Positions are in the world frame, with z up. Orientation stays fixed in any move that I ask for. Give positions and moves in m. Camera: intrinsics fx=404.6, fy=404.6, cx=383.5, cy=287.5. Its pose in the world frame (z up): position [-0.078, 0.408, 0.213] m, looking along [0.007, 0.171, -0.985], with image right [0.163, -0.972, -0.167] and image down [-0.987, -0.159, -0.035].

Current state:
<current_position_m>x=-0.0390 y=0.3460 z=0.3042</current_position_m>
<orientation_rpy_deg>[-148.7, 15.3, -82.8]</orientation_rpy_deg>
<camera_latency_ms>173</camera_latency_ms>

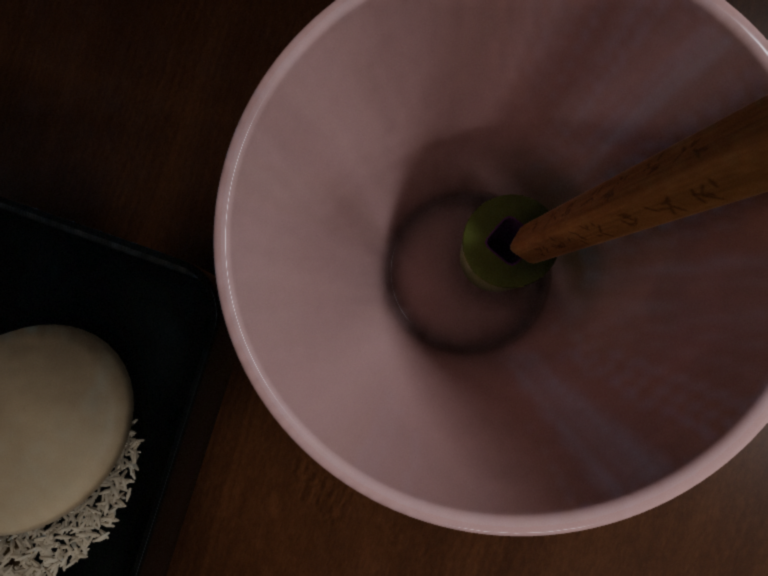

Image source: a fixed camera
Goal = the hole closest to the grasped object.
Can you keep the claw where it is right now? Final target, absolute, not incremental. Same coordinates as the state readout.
x=-0.0390 y=0.3460 z=0.3042

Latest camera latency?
173 ms
